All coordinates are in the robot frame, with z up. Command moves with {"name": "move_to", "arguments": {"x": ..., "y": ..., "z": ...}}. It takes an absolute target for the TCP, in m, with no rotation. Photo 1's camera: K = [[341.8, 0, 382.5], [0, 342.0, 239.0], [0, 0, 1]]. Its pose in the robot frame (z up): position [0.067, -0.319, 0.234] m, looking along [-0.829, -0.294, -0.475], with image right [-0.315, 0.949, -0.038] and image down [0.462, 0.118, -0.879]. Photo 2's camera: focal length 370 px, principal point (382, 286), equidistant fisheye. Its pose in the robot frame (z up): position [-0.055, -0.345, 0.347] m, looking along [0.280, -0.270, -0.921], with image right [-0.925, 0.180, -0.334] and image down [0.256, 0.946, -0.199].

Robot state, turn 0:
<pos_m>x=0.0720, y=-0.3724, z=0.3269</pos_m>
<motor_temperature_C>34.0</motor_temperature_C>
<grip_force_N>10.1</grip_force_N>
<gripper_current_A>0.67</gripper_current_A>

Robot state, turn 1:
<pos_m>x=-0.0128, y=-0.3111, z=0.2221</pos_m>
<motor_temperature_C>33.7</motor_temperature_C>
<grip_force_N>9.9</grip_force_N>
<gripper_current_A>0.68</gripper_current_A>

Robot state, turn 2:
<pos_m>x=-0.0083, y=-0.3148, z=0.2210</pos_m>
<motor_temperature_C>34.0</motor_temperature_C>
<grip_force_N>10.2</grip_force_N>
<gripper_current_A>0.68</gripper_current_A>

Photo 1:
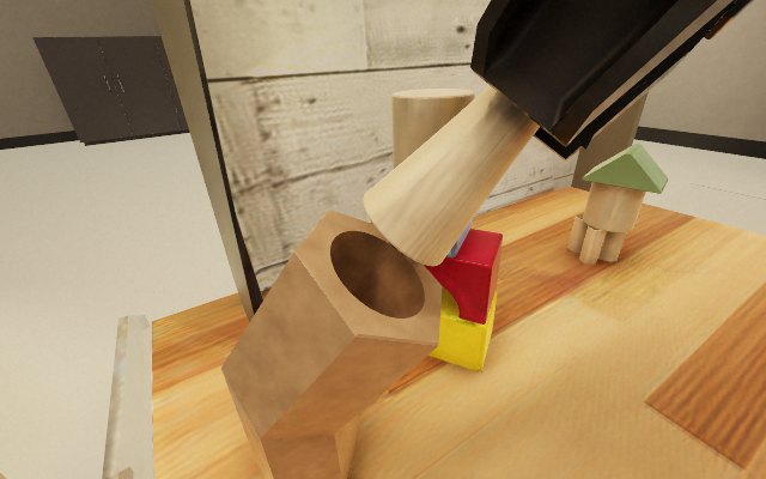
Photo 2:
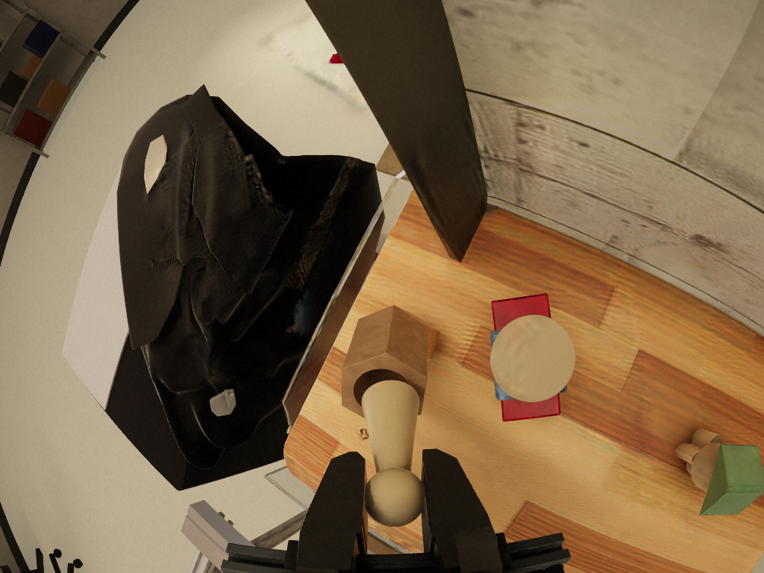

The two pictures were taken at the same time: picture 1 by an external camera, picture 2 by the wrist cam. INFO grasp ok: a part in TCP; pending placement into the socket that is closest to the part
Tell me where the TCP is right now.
x=-0.0083, y=-0.3148, z=0.2210
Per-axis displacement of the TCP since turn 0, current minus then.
x=-0.0803, y=0.0576, z=-0.1059
